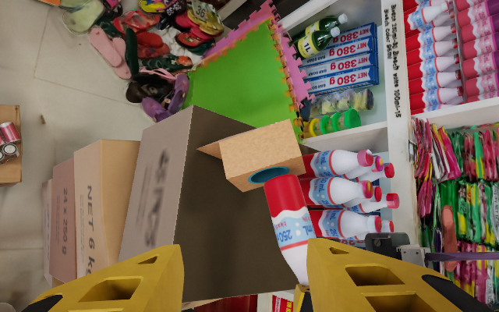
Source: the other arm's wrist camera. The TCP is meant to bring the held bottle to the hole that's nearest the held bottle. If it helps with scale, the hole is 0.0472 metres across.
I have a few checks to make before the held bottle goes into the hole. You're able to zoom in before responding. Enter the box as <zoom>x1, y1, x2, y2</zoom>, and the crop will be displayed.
<zoom>200, 140, 360, 300</zoom>
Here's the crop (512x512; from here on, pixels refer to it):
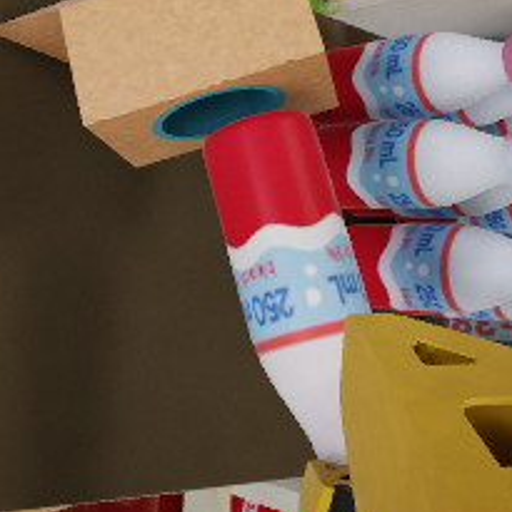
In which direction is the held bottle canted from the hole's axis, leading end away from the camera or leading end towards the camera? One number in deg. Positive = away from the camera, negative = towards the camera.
-1
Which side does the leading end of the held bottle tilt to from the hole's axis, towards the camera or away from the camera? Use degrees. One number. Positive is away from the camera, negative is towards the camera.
-1
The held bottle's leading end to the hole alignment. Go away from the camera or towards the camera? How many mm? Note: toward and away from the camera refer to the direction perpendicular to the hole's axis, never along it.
Can't tell exactly from this view: probably between 14.0 mm towards and 1.0 mm towards. A closer look or another angle would help.
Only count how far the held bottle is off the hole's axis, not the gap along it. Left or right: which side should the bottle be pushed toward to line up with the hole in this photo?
left
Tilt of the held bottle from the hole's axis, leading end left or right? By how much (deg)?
0°
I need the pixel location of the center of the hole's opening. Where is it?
(218, 114)
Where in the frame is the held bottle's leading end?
(255, 128)
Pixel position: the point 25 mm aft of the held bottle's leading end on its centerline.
(272, 187)
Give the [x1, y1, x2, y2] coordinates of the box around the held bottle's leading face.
[203, 107, 307, 147]
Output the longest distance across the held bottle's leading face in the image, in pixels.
108 px
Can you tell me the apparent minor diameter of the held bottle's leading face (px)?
30 px
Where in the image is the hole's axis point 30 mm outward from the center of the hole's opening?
(238, 184)
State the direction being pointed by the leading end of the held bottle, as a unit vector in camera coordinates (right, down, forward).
[-0.22, -0.90, 0.38]
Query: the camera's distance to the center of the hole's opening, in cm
36.7 cm
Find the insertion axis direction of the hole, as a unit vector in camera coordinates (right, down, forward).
[-0.22, -0.89, 0.40]
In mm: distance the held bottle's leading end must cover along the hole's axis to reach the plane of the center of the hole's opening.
7.8 mm
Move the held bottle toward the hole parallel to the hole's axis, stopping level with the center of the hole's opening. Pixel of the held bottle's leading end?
(250, 110)
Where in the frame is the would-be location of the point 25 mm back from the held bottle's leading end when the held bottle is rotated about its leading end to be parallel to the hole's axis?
(272, 187)
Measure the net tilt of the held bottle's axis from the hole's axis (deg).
1°
